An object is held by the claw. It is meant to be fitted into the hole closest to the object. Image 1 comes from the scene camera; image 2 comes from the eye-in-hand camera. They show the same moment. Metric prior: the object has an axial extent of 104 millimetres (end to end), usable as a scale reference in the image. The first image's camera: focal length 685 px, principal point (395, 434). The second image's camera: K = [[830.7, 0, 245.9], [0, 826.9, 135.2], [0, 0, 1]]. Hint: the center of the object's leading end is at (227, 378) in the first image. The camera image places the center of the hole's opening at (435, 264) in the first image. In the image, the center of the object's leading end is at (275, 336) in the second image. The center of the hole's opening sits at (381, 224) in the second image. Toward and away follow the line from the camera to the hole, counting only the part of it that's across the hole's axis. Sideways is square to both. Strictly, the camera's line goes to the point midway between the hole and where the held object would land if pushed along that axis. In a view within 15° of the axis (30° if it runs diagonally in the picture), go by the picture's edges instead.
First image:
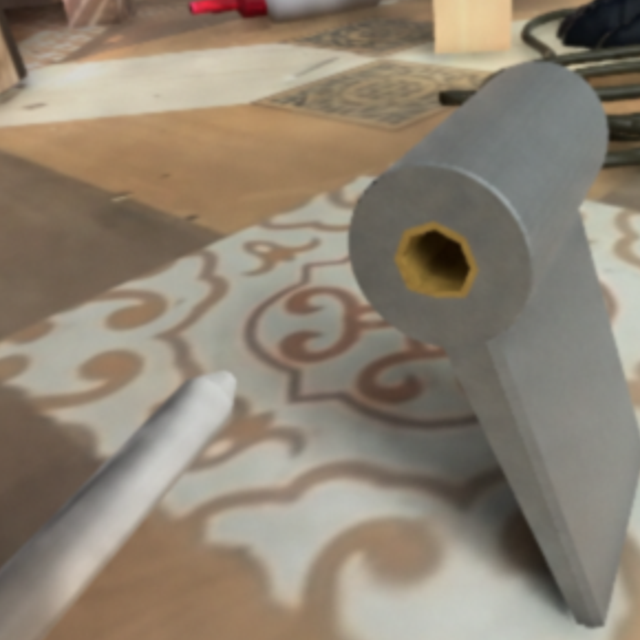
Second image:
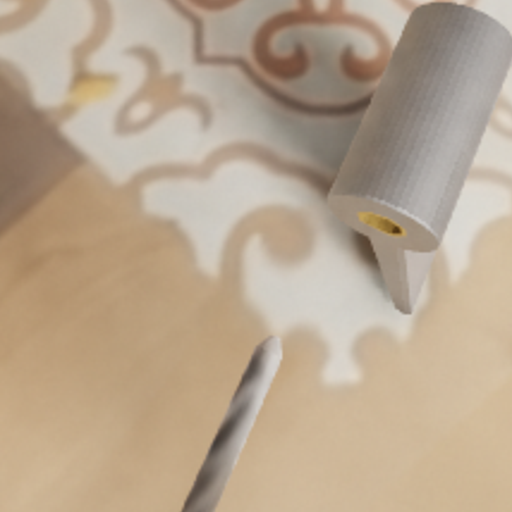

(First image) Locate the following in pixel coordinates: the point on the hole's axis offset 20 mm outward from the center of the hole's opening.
(363, 354)
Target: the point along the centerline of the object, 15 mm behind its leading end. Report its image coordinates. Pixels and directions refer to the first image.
(125, 490)
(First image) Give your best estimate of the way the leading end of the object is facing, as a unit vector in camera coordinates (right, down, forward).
[0.39, -0.65, 0.65]
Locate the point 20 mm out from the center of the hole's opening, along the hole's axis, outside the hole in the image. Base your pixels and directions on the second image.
(342, 317)
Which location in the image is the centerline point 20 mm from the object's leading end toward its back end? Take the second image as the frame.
(228, 441)
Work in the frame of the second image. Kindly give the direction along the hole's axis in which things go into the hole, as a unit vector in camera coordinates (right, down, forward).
[0.42, -0.84, 0.33]
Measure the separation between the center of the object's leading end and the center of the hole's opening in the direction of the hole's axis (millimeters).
28.8
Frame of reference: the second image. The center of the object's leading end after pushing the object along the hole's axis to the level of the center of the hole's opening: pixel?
(336, 200)
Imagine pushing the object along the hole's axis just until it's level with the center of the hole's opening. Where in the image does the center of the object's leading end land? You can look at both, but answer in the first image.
(359, 248)
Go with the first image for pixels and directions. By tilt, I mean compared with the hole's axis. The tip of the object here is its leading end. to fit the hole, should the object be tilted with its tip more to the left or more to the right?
right
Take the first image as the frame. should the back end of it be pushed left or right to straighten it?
left
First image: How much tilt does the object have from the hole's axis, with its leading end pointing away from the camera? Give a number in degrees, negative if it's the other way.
-2
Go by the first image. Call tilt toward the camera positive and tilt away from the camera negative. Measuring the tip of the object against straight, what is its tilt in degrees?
+2°
